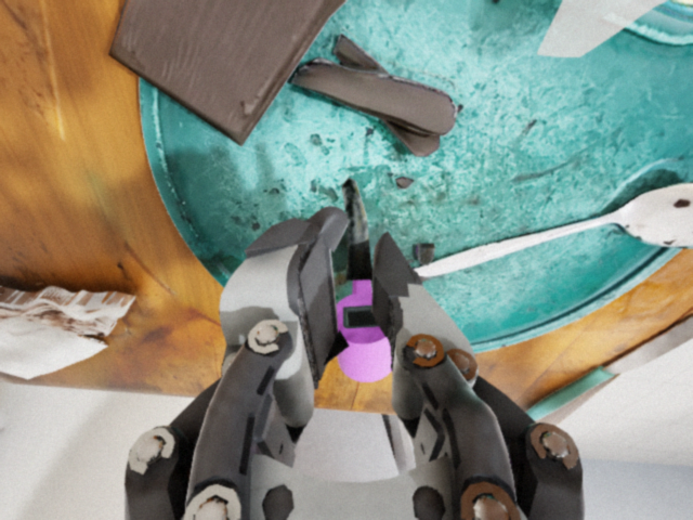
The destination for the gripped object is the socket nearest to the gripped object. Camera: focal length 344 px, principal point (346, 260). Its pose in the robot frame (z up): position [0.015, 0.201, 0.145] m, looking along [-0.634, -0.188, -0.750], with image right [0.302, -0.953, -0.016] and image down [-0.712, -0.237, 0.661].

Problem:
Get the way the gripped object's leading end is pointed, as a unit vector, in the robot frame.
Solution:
[-0.90, -0.38, 0.20]

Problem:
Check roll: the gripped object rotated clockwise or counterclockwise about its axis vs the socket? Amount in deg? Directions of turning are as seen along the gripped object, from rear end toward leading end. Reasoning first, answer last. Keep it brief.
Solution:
Across its leading end, its midline runs from (346, 279) to (373, 277)
Matched to the socket, that would run from (346, 279) to (373, 277)
So it's rolled about 0°
Answer: 0 deg

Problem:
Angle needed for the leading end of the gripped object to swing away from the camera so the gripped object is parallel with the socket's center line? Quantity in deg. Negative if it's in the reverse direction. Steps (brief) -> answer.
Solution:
Leading end at (359, 278)
30 mm back along its center line: (353, 205)
If it were straight, that would be at (354, 214)
The difference has a component of 9.6 px away from the camera
At about 1.62 px/mm, that's 9.6 / 1.62 = 5.9 mm
Its rear end leans asin(5.9 / 30) = 11° that way, so its leading end points toward the camera
Answer: 11

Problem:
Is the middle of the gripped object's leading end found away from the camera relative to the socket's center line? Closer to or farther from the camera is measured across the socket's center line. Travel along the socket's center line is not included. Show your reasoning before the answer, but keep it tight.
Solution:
Leading end at (359, 278), socket at (363, 316)
Gap along the axis ≈ 27.4 mm
Pushed straight in, it lands at (363, 322)
Its miss has a component of 6.3 px toward the camera
Scale that way ≈ 1.77 px/mm
Offset = 6.3 / 1.77 = 3.6 mm
Answer: No

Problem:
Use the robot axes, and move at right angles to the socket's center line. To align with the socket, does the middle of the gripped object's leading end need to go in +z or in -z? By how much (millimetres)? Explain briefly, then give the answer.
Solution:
Move right ≈ 0.4 mm, along [0.38, -0.92, -0.05]
Move away from the camera ≈ 3.5 mm, along [-0.02, 0.04, -1.00]
z: 0.4 × -0.05 + 3.5 × -1.0 = -3.5 mm
Answer: -z, 3.5 mm

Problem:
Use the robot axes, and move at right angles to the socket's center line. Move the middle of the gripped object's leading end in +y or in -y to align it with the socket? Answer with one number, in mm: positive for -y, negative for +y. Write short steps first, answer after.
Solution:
Move right ≈ 0.4 mm, along [0.38, -0.92, -0.05]
Move away from the camera ≈ 3.5 mm, along [-0.02, 0.04, -1.00]
y: 0.4 × -0.92 + 3.5 × 0.04 = -0.2 mm
Answer: 0.2

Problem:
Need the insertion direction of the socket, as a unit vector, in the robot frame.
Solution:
[-0.92, -0.38, 0.00]

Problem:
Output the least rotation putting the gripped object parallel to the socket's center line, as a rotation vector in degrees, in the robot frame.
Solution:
[4, -11, -1]
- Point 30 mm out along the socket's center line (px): (359, 267)
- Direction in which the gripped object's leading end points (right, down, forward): [0.09, 0.86, 0.50]
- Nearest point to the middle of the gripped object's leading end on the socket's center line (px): (360, 272)
